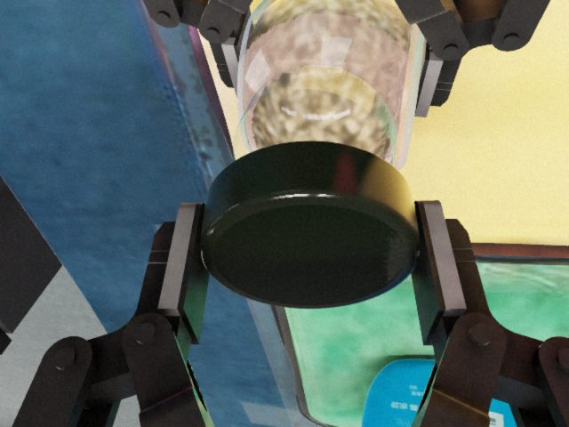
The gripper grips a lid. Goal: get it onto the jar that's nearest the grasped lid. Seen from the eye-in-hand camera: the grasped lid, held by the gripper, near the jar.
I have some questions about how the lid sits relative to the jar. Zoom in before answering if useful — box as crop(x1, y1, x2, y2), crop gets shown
crop(130, 10, 460, 340)
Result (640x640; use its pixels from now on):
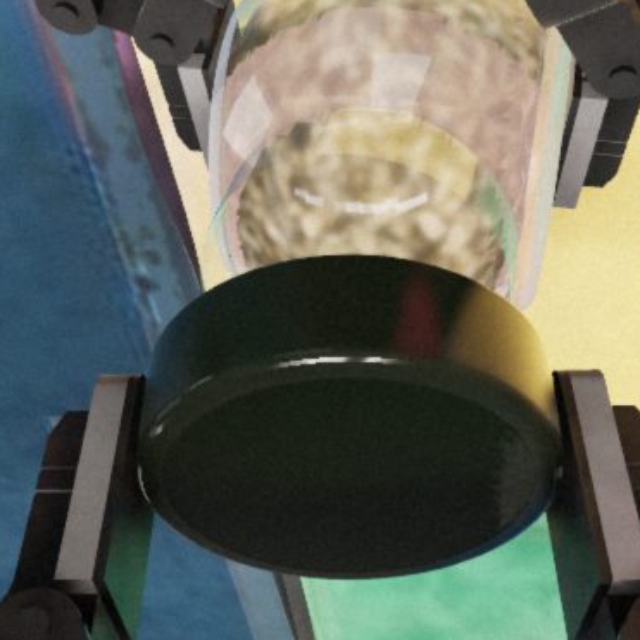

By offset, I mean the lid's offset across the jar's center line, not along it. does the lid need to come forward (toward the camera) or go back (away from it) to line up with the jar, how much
back, 3 mm

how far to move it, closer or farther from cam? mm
farther, 3 mm

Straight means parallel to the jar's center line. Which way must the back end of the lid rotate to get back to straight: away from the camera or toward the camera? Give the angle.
Toward the camera, 9.1°

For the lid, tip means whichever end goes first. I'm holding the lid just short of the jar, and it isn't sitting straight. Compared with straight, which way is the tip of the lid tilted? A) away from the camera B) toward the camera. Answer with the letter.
B

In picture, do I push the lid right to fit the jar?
No

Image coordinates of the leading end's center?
[347, 394]

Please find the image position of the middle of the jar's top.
[360, 264]

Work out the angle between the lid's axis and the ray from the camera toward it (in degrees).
53.2

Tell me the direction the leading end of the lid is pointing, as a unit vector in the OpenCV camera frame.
[0.03, -0.80, 0.60]

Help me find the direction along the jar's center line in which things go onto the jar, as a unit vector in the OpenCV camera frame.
[0.21, -0.66, 0.72]

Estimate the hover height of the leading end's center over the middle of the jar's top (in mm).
41

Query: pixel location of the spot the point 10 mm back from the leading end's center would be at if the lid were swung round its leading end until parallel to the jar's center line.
[336, 436]

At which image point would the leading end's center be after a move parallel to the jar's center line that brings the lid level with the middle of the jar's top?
[382, 257]
